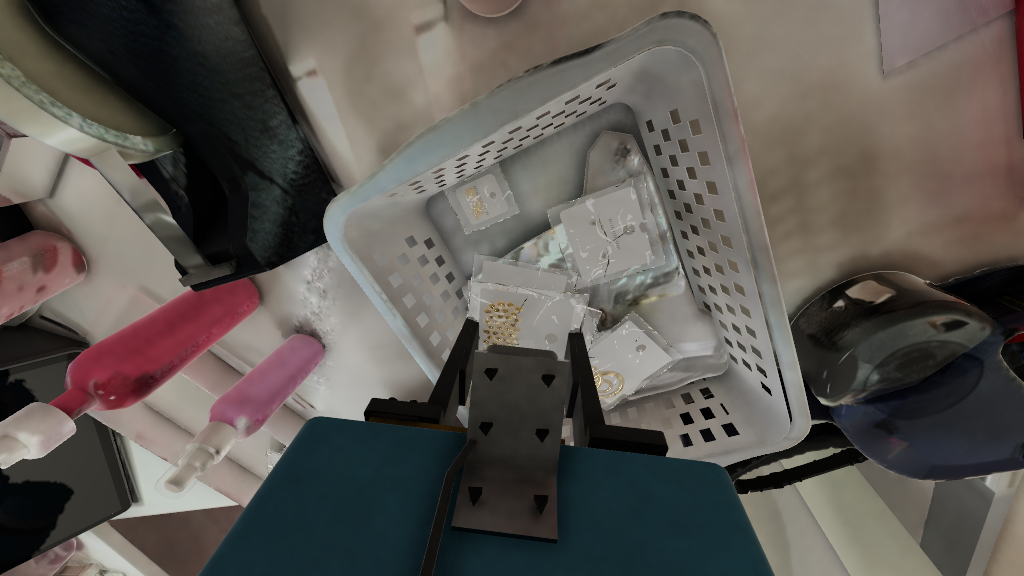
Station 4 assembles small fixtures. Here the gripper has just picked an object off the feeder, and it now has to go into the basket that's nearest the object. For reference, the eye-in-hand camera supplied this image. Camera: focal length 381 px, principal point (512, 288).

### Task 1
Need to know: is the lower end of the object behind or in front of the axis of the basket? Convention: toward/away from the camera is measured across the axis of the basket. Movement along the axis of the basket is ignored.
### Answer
In front

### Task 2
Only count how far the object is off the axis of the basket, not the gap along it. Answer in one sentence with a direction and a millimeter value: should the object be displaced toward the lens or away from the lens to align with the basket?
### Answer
It should be displaced 4.8 mm away from the lens.

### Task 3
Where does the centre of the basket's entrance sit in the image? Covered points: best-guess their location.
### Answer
(584, 338)

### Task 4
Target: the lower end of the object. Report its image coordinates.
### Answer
(528, 337)

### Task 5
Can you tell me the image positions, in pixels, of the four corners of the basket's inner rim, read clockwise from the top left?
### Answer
(330, 220), (698, 23), (800, 437), (526, 498)

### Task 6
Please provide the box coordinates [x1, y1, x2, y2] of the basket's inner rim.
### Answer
[330, 23, 800, 498]

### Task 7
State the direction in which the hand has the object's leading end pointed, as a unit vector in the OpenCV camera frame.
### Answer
[0.11, -0.47, 0.88]

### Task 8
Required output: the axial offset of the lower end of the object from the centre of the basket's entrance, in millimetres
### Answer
6.2
